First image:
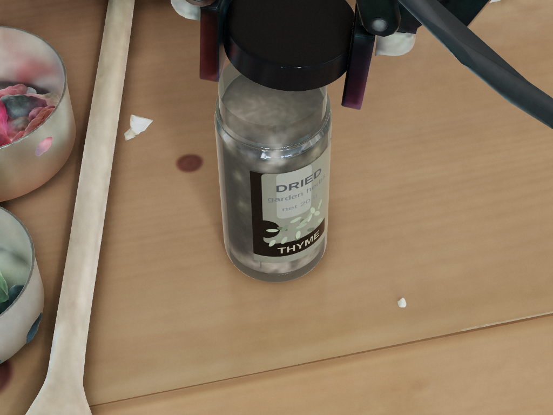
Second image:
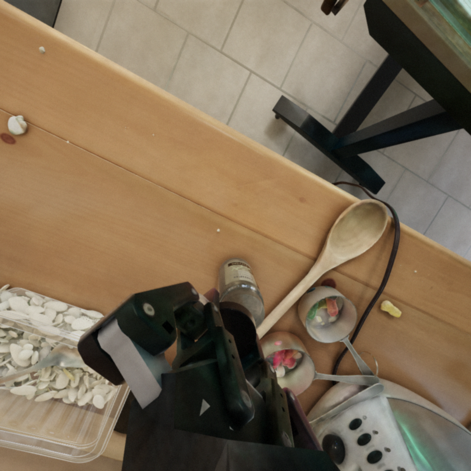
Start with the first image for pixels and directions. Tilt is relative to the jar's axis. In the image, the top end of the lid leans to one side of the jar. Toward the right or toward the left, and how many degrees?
Toward the right, 5°

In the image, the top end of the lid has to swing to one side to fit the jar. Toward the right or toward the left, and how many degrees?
Toward the left, 5°

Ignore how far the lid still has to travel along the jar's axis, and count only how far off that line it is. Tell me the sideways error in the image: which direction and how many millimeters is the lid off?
Right, 5.6 mm

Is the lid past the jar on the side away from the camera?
Yes

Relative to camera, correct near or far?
Near

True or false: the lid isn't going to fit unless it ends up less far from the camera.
True
